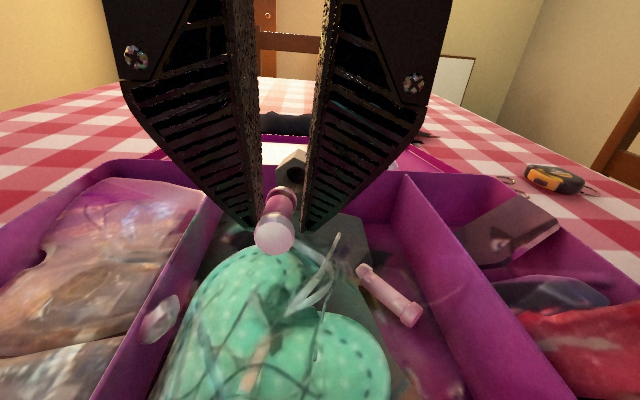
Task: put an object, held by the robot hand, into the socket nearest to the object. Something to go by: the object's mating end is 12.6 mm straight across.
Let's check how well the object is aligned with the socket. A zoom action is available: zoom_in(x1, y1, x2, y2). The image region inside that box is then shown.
zoom_in(230, 150, 360, 280)
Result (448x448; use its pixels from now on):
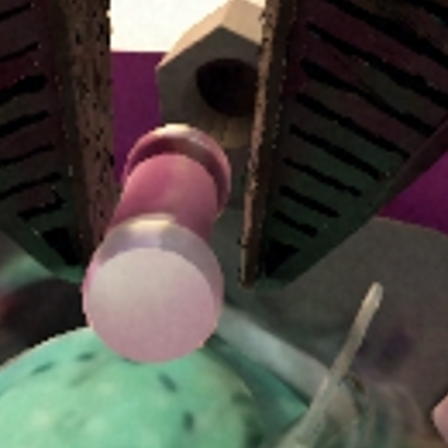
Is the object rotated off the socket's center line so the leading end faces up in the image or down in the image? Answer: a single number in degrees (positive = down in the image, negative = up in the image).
-1.1
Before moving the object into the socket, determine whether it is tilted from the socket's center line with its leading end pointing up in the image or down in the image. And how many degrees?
1.1° up
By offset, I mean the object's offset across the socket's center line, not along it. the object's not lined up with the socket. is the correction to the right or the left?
to the right
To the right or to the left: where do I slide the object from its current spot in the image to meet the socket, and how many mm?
To the right, 3.6 mm
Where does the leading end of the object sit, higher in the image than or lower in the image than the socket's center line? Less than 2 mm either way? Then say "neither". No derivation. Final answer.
neither
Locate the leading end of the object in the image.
(179, 172)
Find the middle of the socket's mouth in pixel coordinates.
(227, 103)
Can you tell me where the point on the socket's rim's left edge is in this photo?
(181, 103)
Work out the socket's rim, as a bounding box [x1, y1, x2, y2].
[182, 58, 273, 147]
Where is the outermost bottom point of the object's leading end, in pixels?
(181, 220)
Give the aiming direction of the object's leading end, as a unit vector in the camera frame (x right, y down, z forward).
[-0.01, -0.30, 0.95]
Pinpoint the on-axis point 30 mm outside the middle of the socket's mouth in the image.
(210, 156)
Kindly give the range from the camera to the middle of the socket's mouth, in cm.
14.9 cm
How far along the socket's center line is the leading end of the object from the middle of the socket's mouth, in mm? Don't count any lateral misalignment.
Unclear from nearly end-on: roughly 18 to 34 mm. A look from the side would settle it.
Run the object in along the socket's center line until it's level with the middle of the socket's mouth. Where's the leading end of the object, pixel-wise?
(204, 113)
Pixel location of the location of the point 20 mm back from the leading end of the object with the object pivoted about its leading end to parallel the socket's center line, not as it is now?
(156, 228)
